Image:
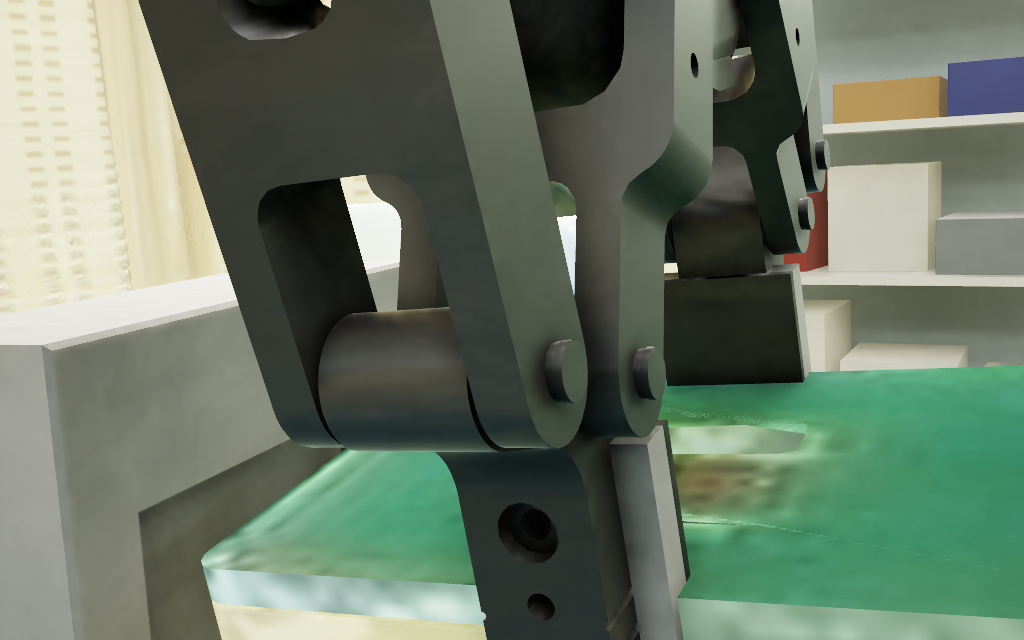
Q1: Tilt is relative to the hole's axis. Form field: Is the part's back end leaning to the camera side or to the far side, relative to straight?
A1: The back end leans 6° to the camera side.
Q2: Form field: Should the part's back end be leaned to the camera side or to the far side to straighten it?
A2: The back end should be leaned 6° to the far side.
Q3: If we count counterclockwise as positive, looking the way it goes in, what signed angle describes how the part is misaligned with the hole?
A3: 8°
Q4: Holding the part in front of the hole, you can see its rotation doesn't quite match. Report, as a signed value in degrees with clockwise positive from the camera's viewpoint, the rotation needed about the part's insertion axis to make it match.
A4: +8 degrees
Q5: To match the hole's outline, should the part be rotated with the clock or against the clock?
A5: with
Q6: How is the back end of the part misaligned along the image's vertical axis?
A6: Tilted up
